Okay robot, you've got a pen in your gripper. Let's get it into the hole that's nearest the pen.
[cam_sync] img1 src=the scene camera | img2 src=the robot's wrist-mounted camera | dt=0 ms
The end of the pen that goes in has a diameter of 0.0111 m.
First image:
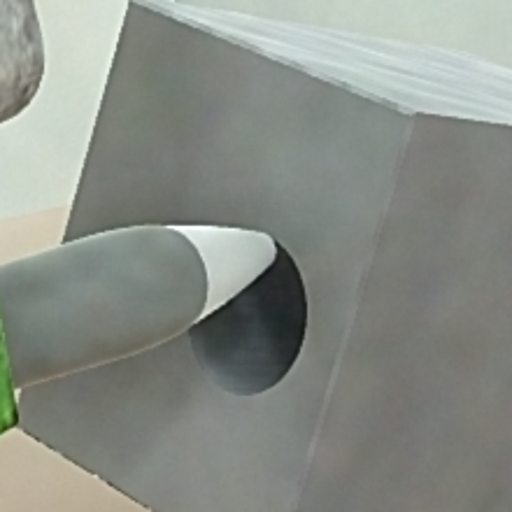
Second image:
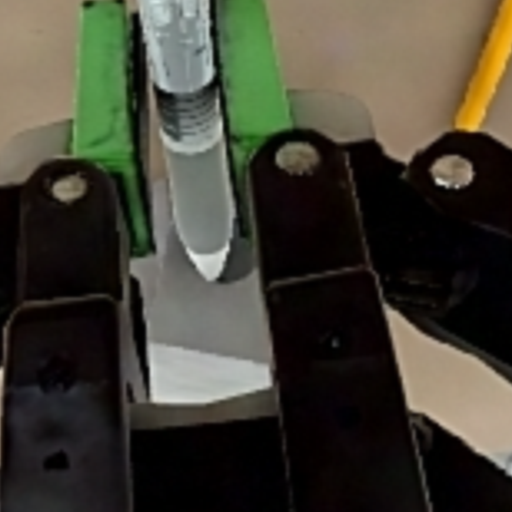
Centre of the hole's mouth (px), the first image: (245,313)
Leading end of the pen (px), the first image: (262,249)
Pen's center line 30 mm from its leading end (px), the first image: (69,308)
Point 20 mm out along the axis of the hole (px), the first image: (97,306)
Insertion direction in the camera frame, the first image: [0.70, 0.05, 0.71]
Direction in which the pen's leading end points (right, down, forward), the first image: [0.58, -0.17, 0.79]
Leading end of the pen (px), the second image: (211,274)
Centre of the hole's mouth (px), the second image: (224,249)
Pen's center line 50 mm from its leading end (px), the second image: (191,131)
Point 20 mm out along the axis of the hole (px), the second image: (236,215)
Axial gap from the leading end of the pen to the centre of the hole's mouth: 2.4 mm
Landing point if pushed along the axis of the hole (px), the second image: (210,277)
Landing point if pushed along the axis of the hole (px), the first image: (279,250)
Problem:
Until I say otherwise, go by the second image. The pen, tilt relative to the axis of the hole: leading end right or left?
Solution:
Right
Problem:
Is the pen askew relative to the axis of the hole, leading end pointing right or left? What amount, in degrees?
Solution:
Right, 13°
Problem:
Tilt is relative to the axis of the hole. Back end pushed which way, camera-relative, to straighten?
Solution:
Toward the camera.
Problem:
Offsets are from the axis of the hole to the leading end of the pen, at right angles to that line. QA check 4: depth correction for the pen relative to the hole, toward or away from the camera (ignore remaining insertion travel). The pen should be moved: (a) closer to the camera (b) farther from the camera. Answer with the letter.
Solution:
b
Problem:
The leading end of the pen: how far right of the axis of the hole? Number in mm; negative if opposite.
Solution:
-0.8
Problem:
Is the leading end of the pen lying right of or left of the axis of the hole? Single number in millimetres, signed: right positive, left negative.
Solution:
-0.8
